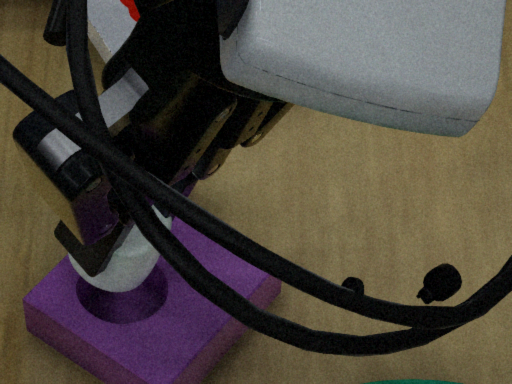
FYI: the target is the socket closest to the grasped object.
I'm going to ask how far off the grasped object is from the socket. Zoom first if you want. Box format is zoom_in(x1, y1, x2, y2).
zoom_in(20, 150, 240, 370)
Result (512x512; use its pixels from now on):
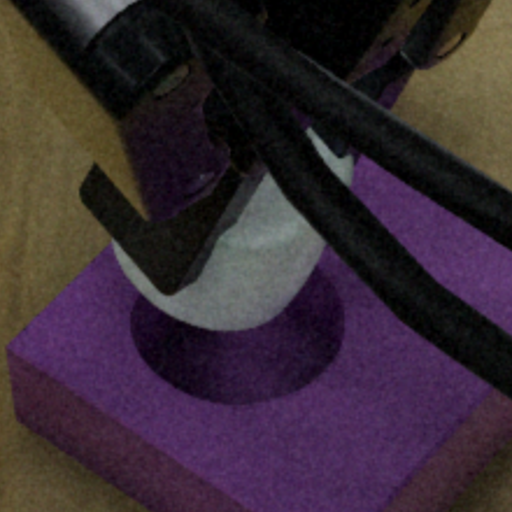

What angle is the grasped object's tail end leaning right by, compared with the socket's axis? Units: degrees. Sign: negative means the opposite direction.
19.8

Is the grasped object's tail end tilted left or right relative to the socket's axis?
right

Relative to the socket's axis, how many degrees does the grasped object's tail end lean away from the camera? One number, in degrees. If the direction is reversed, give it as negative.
-4.6

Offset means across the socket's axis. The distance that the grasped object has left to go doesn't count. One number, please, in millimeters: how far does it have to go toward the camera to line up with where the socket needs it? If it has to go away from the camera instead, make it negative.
+7.6 mm

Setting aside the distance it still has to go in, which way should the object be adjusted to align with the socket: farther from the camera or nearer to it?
Nearer

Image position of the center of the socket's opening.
(237, 323)

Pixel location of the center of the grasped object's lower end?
(201, 259)

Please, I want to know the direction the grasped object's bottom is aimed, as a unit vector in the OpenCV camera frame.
[-0.38, 0.54, 0.76]
